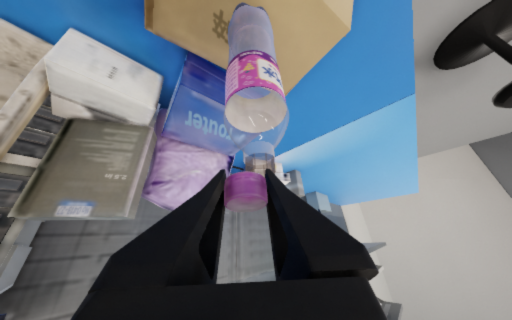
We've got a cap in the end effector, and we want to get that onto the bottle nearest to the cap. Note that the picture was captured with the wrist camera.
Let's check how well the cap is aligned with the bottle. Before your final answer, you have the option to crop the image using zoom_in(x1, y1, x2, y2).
zoom_in(200, 110, 320, 230)
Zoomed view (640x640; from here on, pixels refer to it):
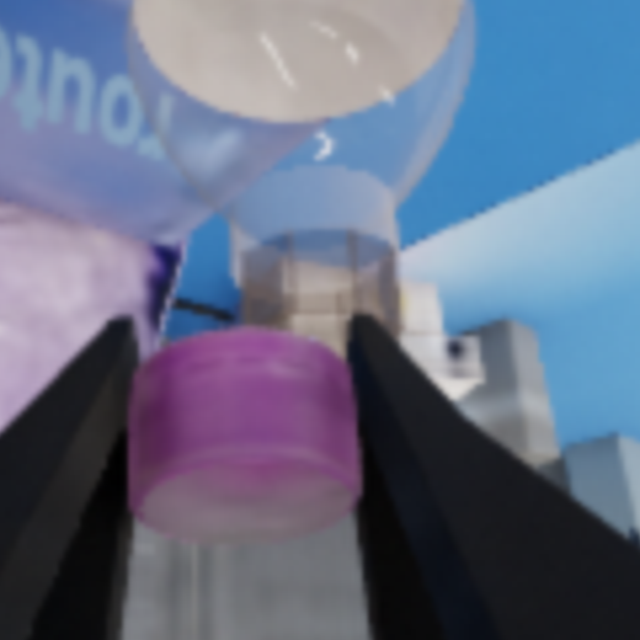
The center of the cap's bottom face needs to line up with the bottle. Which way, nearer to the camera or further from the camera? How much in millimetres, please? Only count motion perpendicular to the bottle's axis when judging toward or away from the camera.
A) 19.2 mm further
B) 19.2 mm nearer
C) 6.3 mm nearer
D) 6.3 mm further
D
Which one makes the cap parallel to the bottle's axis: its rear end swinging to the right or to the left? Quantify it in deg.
1 deg left
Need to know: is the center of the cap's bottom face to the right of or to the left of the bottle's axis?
left
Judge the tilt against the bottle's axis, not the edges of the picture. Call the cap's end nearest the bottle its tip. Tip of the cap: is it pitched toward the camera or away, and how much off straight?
Away, 11°
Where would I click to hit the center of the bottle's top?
(322, 341)
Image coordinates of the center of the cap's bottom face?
(242, 388)
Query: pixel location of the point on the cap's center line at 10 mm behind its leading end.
(244, 455)
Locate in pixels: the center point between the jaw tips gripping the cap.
(244, 348)
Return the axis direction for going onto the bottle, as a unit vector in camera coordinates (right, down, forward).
[-0.06, -0.89, 0.45]
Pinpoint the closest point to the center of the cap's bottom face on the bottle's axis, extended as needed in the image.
(326, 397)
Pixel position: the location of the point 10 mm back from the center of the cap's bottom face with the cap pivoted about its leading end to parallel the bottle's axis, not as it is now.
(244, 460)
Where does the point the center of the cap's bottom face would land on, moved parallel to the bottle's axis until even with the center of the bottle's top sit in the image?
(240, 329)
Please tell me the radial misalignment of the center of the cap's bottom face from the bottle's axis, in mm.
13.2
